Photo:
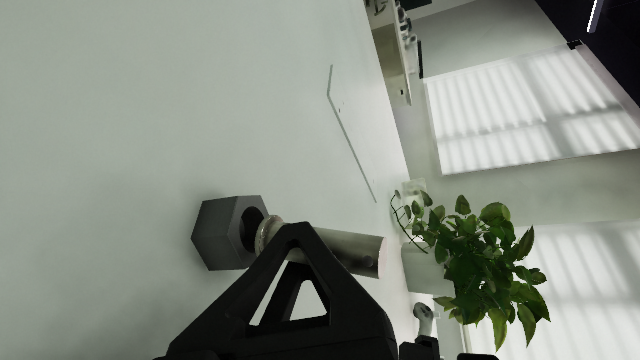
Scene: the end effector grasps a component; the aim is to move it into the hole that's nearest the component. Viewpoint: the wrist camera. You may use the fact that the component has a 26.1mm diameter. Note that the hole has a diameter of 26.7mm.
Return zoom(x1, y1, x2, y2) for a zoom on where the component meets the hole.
zoom(170, 100, 420, 350)
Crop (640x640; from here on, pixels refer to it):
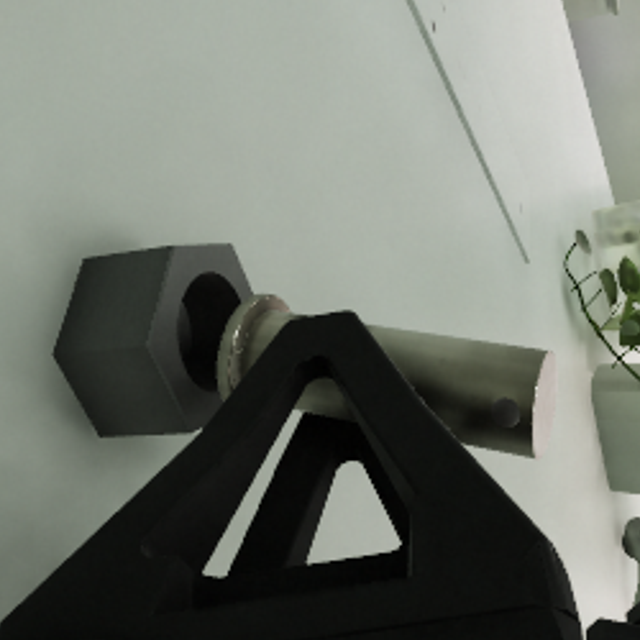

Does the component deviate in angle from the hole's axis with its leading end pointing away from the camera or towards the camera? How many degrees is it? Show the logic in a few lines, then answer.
If it were straight, the component would be seen about 58° from end-on
It's seen about 57° from end-on
Its back end leans 58 - 57 = 1° towards the camera, so its leading end points away from the camera
So: Away, 1°

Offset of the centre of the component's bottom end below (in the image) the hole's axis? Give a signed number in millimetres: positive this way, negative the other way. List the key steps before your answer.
Leading end at [252, 353], hole at [214, 331]
Gap along the axis ≈ 10.3 mm
Pushed straight in, it lands at [212, 356]
Its miss has a component of 24.8 px down in the image
Scale that way ≈ 4.56 px/mm
Offset = 24.8 / 4.56 = 5.4 mm
So: +5.4

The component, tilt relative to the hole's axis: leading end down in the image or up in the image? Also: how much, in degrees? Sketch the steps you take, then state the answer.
Leading end at [252, 353]
50 mm back along its center line: [473, 392]
If it were straight, that would be at [476, 334]
The difference has a component of 56.4 px down in the image
At about 5.35 px/mm, that's 56.4 / 5.35 = 10.5 mm
Its back end leans asin(10.5 / 50) = 12° that way, so its leading end points up in the image
So: Up, 12°

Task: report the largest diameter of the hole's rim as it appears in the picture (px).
121 px

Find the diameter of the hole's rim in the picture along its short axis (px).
69 px

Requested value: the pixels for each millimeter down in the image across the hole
4.5

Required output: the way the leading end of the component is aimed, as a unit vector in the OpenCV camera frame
[-0.91, -0.07, 0.41]
